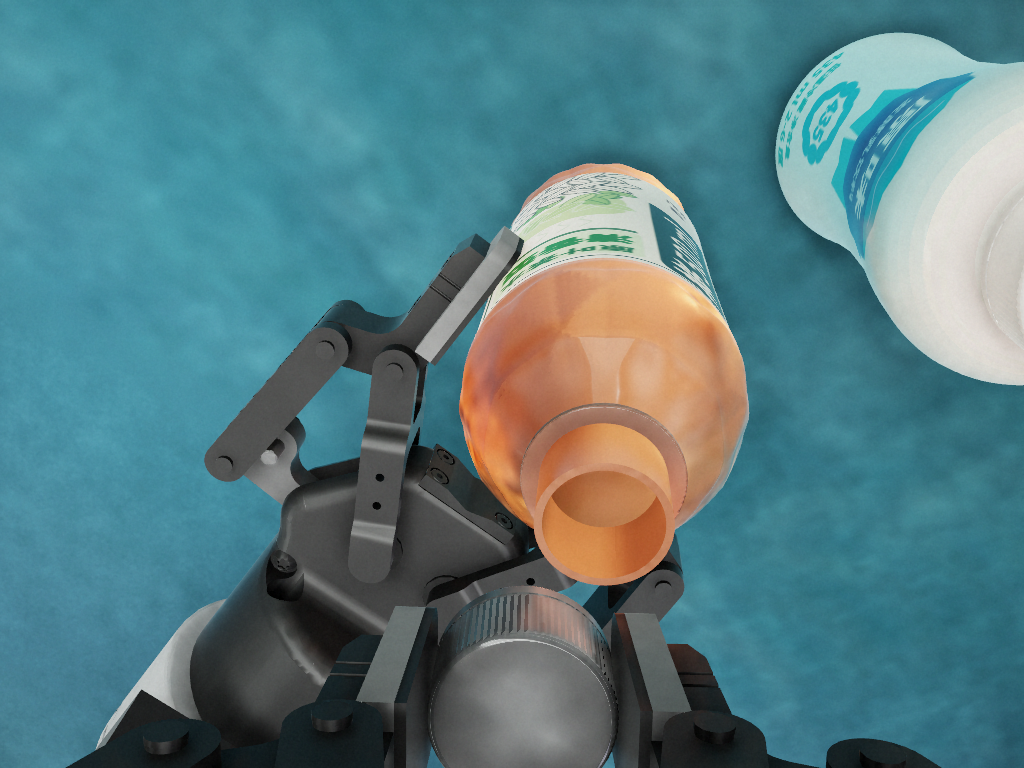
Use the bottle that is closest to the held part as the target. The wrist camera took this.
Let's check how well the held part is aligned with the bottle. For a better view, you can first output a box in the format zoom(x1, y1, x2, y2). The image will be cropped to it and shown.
zoom(350, 318, 800, 768)
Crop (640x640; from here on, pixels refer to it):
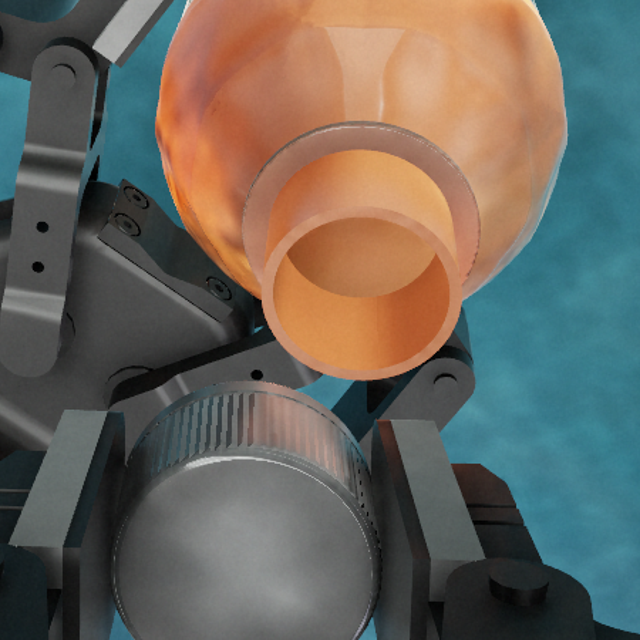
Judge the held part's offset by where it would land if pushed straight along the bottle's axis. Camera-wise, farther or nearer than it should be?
Farther
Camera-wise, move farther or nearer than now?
Nearer
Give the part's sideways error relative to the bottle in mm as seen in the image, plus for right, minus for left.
-12.7 mm
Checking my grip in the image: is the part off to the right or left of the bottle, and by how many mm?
Left, 12.7 mm
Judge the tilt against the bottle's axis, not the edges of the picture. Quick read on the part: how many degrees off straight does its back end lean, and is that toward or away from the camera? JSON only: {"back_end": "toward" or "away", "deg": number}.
{"back_end": "toward", "deg": 11}
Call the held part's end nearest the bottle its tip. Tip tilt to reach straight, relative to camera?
11° toward the camera.
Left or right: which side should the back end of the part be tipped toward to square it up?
Left
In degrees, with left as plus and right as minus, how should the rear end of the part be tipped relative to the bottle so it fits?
+3°
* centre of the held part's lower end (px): (246, 497)
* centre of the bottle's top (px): (361, 295)
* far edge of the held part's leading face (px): (243, 609)
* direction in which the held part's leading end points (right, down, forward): [0.02, -0.21, 0.98]
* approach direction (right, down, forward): [0.08, -0.38, 0.92]
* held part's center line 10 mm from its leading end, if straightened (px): (240, 555)
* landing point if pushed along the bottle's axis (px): (255, 412)
